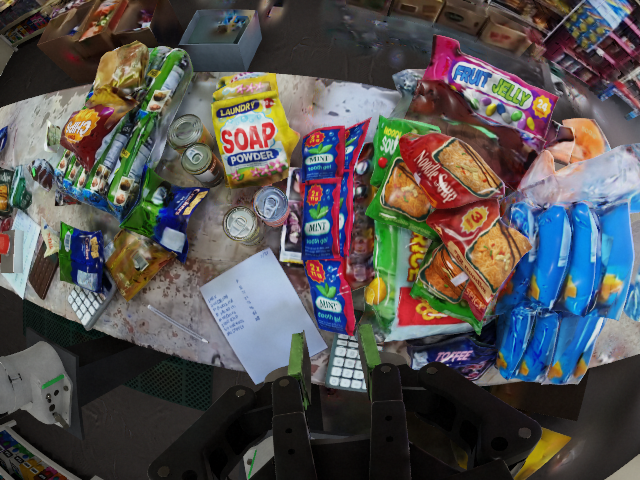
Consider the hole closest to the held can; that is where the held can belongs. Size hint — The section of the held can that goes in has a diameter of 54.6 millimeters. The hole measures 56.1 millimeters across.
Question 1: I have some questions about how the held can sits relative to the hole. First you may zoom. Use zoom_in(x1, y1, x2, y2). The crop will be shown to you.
zoom_in(0, 200, 100, 300)
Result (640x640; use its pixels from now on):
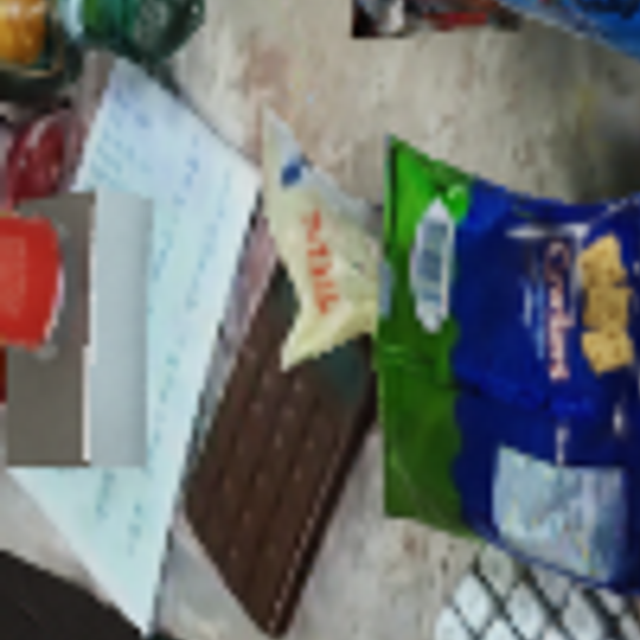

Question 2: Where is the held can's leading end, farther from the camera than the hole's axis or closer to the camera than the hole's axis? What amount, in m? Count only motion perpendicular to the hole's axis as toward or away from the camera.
Can't tell exactly from this view: probably between 0.0150 m closer and 0.0120 m farther. A closer look or another angle would help.

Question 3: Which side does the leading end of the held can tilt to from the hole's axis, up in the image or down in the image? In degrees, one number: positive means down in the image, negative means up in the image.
-1

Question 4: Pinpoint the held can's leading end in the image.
[37, 283]

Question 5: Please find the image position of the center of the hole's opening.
[49, 290]

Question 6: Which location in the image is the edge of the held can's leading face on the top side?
[44, 215]

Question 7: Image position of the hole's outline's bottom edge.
[43, 359]

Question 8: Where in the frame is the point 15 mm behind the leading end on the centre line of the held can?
[11, 279]

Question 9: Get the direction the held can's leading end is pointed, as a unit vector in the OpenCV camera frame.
[-0.01, 0.10, 0.99]

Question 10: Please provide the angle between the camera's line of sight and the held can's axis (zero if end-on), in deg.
62°

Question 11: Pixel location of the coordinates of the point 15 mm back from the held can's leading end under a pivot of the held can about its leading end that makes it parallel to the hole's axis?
[11, 279]

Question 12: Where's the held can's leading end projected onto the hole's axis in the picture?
[39, 289]

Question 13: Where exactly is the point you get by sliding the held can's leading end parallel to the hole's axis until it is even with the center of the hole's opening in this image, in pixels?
[47, 284]
